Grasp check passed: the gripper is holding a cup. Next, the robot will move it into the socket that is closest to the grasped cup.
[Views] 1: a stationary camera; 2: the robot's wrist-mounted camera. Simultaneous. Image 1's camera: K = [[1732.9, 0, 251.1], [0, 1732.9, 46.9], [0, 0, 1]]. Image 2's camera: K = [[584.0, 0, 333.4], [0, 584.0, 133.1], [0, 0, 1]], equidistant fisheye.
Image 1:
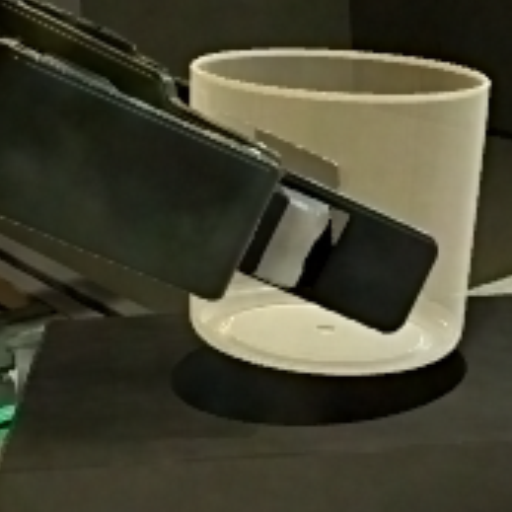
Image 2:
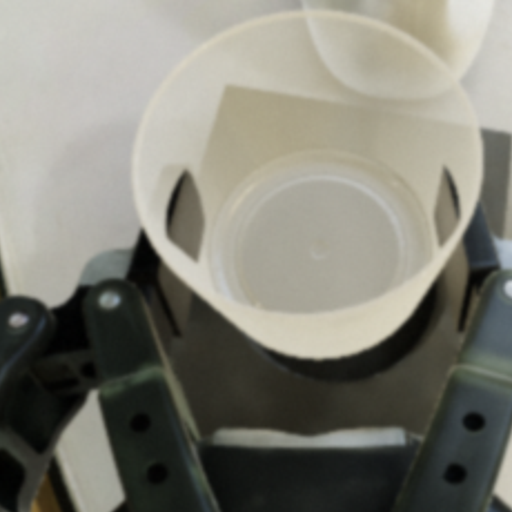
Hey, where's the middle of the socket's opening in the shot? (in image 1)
(317, 369)
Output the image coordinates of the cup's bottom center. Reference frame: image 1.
(324, 336)
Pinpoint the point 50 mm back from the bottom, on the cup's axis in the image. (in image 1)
(337, 114)
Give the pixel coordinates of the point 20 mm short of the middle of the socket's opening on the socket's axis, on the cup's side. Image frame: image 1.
(312, 281)
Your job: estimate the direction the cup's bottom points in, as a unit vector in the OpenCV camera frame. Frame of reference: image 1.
[-0.05, 0.99, 0.13]
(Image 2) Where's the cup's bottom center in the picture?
(320, 251)
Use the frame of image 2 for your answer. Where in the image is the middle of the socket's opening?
(336, 266)
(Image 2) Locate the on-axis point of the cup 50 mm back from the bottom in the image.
(307, 167)
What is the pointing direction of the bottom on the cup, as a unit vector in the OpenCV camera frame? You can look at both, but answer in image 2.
[0.03, 0.51, 0.86]
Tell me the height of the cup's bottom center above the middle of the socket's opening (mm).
5.7 mm
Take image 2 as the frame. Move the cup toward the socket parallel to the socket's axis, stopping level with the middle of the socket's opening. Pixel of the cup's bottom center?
(321, 256)
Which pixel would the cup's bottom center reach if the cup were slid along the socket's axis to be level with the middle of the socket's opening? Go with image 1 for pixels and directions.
(326, 361)
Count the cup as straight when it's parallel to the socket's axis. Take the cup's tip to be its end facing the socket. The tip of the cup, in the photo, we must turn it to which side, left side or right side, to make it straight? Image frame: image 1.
right
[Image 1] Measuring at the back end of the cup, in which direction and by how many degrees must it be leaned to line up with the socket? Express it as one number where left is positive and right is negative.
+6°
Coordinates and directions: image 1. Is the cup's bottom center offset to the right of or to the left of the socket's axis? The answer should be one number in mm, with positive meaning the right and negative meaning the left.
2.0
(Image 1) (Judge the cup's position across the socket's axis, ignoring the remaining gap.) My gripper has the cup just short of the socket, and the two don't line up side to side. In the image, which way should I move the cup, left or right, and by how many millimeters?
Left, 2.0 mm
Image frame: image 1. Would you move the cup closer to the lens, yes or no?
Yes
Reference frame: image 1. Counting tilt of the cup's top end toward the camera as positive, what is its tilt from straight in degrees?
-2°
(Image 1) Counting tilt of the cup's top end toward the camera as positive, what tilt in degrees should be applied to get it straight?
2°
